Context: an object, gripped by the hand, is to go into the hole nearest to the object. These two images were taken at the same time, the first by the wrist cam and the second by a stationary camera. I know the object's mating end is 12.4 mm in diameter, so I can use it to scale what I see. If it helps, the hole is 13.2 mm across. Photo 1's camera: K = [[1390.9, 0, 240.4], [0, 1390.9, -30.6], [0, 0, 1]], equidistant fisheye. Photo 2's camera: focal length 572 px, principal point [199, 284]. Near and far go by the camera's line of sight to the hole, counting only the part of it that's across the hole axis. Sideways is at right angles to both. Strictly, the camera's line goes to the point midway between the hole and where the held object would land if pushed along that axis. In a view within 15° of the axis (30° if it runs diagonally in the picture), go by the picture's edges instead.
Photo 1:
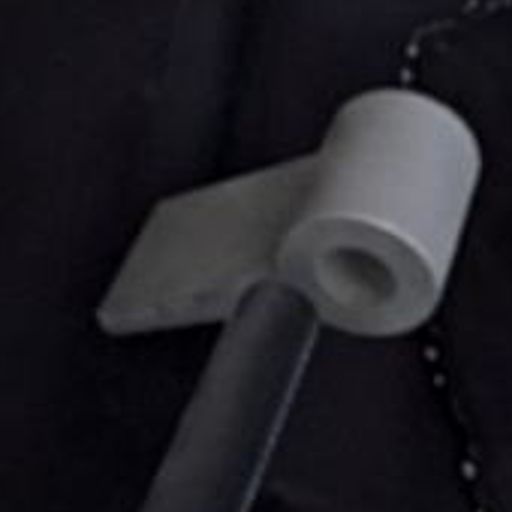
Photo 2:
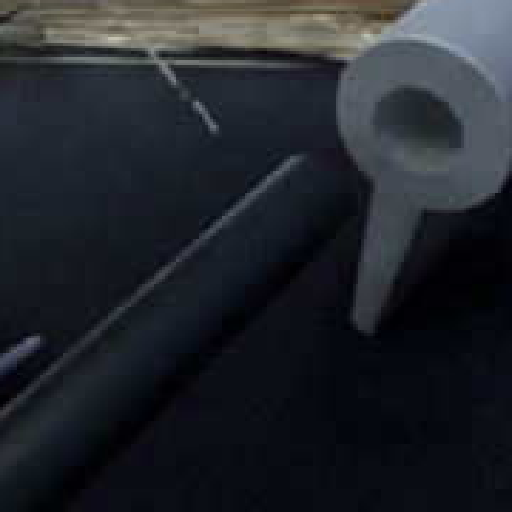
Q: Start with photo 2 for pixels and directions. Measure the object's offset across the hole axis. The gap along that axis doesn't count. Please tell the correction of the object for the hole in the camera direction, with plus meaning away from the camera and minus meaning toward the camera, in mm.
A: -8.4 mm

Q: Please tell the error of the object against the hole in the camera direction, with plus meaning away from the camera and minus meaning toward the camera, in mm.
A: +8.4 mm
